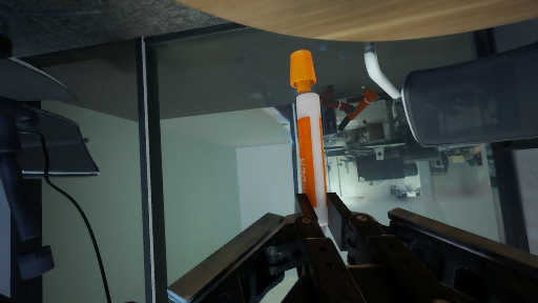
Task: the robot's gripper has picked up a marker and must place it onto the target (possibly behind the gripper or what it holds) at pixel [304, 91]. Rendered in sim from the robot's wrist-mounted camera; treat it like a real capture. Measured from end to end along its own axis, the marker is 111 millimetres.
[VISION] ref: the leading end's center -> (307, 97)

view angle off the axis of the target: 72°
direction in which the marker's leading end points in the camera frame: [-0.05, -0.99, 0.16]
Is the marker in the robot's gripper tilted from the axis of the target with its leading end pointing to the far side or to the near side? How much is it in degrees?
5° to the far side
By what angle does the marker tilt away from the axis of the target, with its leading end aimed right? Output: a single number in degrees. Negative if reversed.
1
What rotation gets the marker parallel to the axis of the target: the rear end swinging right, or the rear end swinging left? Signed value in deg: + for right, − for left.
1
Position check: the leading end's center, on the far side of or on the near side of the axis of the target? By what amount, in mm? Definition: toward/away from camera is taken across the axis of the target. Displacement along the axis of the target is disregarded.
Can't tell exactly from this view: somewhere between 8 mm to the near side and 3 mm to the far side. I'd look again from closer, or from another side.
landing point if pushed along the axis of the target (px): (306, 90)
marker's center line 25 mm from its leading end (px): (309, 129)
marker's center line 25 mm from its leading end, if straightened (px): (310, 130)
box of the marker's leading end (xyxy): [296, 92, 319, 101]
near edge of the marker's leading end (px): (307, 92)
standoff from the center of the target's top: 5 mm
